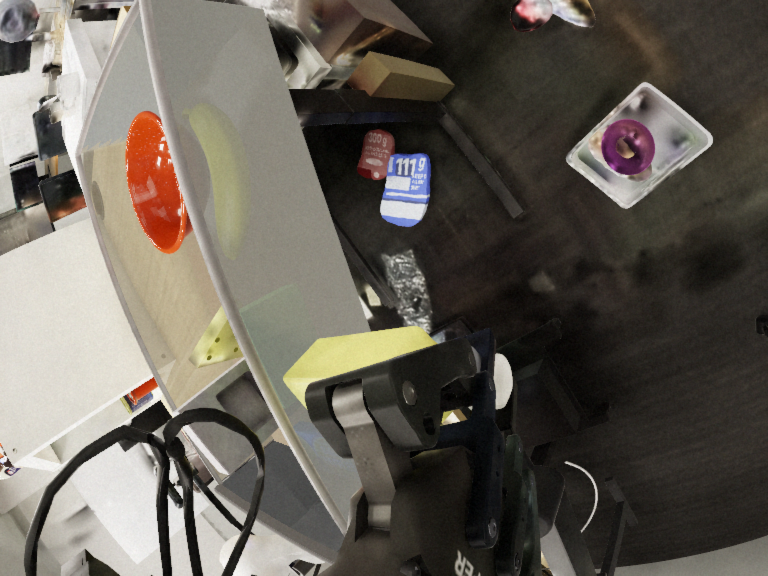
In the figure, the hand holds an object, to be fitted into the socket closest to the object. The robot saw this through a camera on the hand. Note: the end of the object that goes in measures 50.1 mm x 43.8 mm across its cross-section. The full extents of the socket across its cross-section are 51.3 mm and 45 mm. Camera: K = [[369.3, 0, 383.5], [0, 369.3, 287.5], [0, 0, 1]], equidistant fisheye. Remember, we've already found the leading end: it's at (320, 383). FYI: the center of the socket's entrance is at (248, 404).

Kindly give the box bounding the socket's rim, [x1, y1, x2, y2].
[214, 368, 280, 440]

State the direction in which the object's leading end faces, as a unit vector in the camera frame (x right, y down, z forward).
[-0.74, 0.18, 0.65]

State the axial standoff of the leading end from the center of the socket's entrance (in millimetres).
116.5

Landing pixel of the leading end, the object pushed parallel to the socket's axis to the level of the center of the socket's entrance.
(254, 400)

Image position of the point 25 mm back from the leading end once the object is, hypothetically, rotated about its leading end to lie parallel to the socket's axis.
(341, 377)

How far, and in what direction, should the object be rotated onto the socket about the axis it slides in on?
7.2 degrees clockwise

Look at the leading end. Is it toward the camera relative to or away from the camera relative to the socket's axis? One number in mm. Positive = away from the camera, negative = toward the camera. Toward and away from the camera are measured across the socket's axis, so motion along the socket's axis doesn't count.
7.6

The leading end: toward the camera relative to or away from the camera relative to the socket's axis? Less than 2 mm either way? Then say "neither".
Away

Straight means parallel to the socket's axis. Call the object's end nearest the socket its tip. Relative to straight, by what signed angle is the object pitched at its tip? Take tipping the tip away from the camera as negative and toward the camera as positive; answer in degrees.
+2.4°

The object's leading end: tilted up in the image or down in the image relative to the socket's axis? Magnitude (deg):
9.8 degrees up
